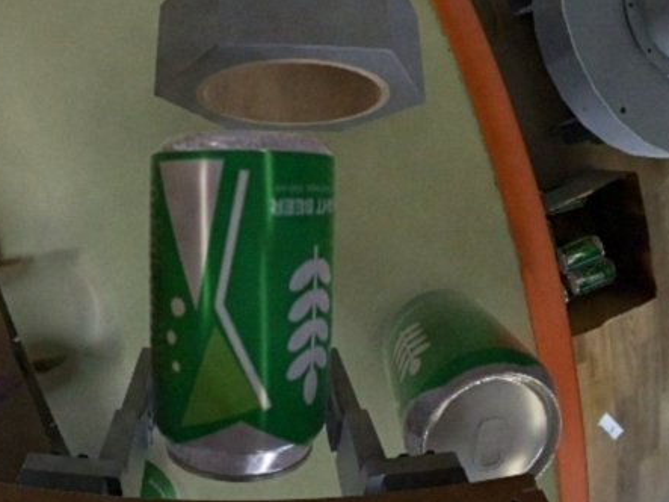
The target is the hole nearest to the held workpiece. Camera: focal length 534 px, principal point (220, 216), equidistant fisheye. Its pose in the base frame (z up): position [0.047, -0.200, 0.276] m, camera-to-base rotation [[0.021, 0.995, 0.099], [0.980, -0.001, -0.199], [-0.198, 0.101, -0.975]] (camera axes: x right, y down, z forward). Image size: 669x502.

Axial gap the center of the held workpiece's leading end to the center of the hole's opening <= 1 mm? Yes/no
No
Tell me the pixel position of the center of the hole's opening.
(292, 97)
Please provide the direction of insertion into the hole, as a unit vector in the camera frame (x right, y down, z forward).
[0.02, -0.99, 0.12]
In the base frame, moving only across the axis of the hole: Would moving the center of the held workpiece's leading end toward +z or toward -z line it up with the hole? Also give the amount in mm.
13.0 mm -z
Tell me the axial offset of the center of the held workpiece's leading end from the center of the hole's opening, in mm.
18.6
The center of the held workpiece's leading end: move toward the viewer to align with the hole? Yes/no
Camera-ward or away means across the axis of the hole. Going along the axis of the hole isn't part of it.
No
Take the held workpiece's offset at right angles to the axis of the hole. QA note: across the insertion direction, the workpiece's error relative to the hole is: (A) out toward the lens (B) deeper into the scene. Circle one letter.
A
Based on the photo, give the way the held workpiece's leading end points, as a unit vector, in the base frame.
[-1.00, 0.02, -0.05]
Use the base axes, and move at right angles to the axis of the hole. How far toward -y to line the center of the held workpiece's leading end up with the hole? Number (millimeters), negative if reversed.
-16.3
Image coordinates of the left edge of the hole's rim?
(204, 97)
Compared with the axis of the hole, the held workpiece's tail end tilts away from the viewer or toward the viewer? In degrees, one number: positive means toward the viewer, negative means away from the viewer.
-10
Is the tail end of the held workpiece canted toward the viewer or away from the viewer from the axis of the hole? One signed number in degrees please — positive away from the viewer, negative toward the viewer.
10
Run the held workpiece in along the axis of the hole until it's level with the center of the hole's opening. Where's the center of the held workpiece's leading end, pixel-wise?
(243, 86)
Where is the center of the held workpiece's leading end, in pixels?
(242, 137)
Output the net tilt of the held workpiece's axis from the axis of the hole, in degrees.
10
